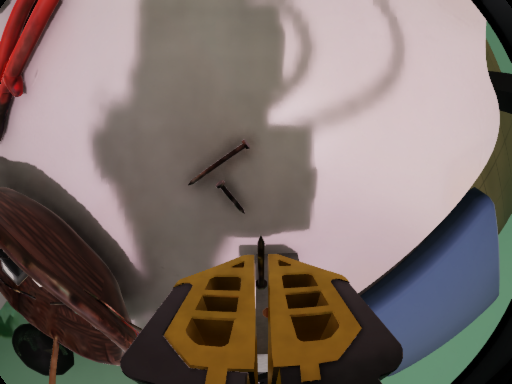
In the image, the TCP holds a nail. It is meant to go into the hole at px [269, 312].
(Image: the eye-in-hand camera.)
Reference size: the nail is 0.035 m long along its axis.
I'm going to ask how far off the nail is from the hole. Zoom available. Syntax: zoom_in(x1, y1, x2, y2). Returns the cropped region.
zoom_in(200, 230, 320, 350)
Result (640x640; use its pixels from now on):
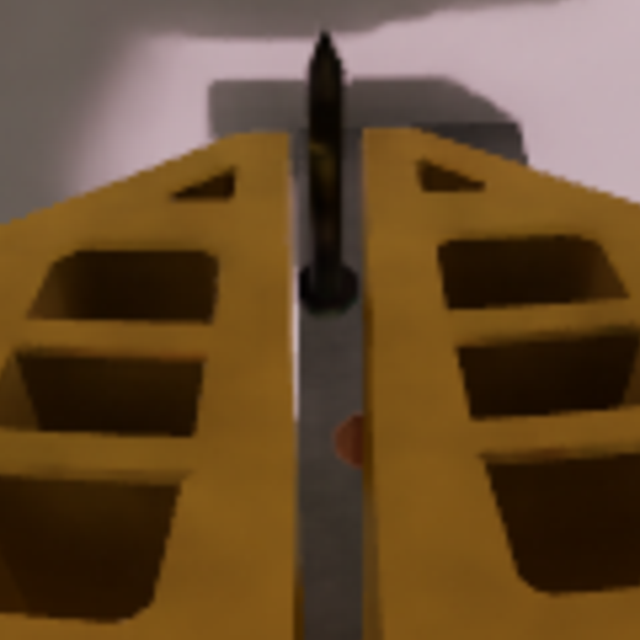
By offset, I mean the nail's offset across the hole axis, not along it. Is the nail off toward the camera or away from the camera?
away from the camera
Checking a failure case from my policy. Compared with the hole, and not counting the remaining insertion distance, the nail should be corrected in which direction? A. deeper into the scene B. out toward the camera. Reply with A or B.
B
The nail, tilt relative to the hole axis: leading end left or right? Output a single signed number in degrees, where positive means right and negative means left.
0
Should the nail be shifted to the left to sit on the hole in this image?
No
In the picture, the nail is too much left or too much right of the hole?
Too much left
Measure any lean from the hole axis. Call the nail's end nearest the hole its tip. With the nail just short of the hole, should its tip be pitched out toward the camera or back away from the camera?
Out toward the camera
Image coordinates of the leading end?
(326, 292)
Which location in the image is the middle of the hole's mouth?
(368, 440)
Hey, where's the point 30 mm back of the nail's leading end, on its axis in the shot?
(324, 75)
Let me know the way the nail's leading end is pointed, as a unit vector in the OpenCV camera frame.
[0.02, 0.84, 0.54]
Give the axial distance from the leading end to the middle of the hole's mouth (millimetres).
21 mm
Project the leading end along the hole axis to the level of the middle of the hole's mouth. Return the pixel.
(327, 414)
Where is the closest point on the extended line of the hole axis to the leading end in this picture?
(372, 320)
